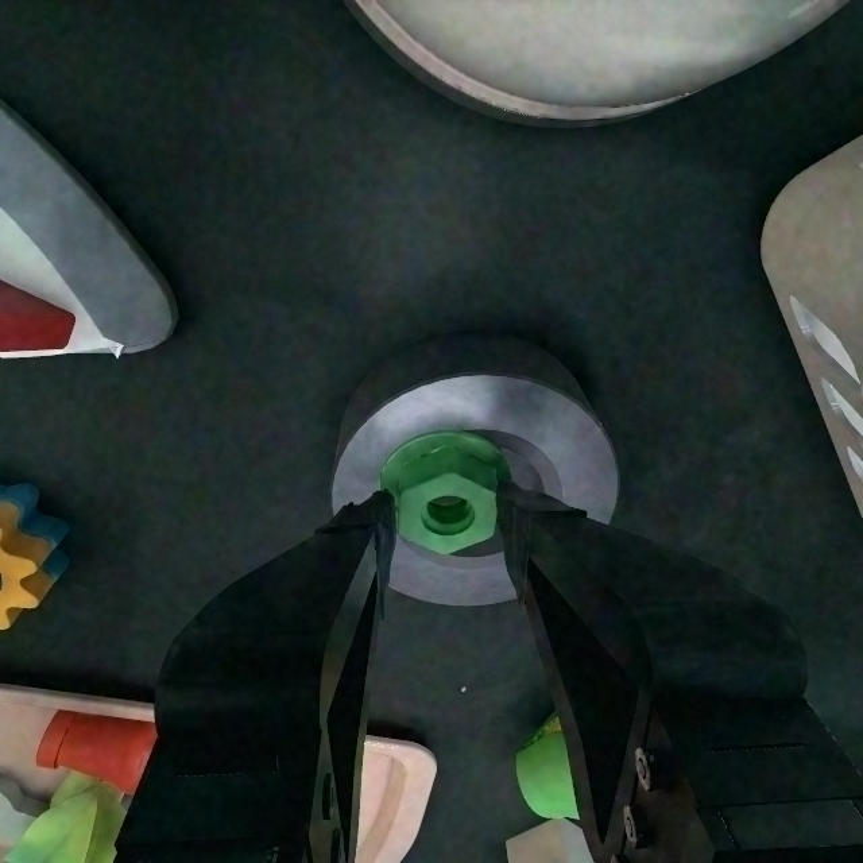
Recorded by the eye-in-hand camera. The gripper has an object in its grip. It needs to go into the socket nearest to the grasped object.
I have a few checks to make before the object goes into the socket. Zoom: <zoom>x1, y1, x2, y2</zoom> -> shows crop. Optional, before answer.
<zoom>280, 340, 620, 680</zoom>
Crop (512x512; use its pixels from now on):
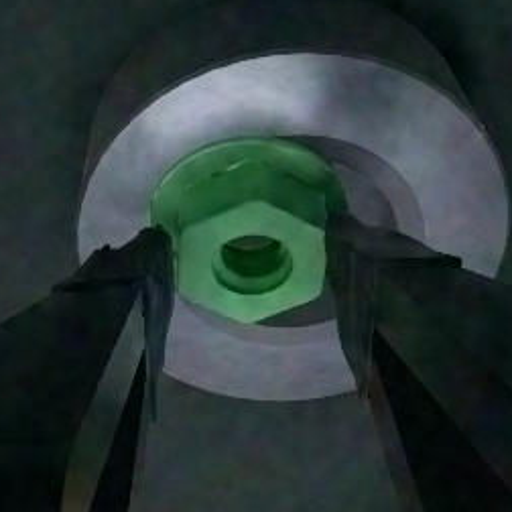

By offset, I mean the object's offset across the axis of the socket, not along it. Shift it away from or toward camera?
Away

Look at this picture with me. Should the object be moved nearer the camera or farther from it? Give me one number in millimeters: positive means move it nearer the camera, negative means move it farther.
-9.7 mm

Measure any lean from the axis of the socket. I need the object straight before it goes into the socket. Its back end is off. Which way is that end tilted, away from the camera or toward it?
Away from the camera.

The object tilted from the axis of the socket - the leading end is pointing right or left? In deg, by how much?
1° right

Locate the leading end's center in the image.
(248, 216)

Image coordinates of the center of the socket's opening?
(293, 248)

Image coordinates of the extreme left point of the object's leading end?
(150, 227)

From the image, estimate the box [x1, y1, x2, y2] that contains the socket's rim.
[187, 158, 398, 327]

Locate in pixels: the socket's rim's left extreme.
(188, 261)

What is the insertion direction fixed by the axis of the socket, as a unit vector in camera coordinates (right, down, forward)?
[-0.04, -0.51, 0.86]

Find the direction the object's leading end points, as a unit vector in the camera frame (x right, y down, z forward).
[-0.03, -0.57, 0.82]

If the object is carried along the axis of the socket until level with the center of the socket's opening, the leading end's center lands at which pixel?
(247, 209)
